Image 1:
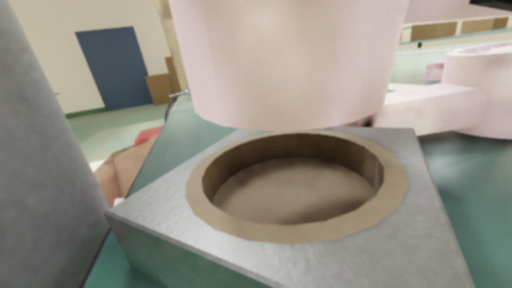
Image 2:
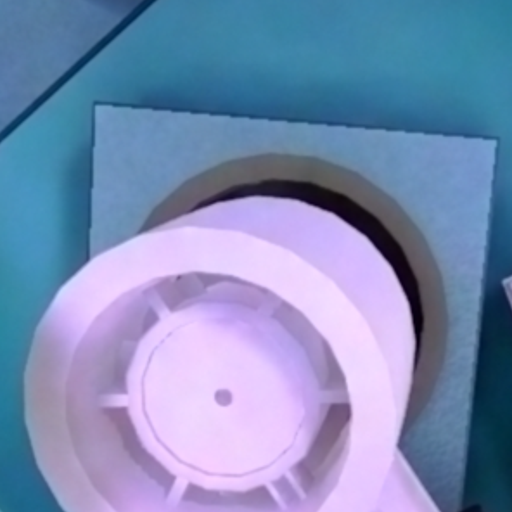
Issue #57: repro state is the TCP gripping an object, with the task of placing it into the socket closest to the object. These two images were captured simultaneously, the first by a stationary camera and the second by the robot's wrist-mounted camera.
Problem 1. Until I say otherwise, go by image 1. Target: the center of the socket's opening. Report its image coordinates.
(286, 162)

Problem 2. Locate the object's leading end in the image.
(283, 94)

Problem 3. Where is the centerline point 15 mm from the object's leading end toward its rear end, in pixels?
(282, 45)

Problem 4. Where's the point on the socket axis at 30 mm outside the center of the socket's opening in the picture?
(278, 83)

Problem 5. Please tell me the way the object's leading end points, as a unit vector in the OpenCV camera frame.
[0.07, 0.88, 0.47]

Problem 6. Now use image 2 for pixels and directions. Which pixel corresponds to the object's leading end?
(267, 345)

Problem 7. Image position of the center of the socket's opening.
(280, 324)

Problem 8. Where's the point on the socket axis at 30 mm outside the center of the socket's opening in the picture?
(262, 342)

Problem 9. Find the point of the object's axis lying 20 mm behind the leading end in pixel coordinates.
(245, 371)

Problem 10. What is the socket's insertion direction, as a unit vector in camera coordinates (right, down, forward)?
[0.03, -0.17, 0.99]

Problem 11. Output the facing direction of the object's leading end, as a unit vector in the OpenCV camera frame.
[0.11, -0.27, 0.96]

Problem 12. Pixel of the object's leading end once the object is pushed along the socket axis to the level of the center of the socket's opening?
(283, 329)

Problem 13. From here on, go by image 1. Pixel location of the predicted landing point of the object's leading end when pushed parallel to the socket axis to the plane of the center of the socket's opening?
(289, 162)

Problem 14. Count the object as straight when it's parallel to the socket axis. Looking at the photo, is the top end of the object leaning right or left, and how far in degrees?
Right, 4.3°

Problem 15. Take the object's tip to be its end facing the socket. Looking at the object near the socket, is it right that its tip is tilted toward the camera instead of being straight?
No

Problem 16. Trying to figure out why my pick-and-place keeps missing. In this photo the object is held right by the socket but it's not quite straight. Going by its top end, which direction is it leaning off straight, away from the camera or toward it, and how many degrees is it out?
Toward the camera, 6.0°

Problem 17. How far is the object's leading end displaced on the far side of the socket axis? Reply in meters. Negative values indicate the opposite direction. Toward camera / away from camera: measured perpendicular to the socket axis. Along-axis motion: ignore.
0.0003

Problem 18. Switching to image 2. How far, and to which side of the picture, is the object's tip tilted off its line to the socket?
4.4° to the right
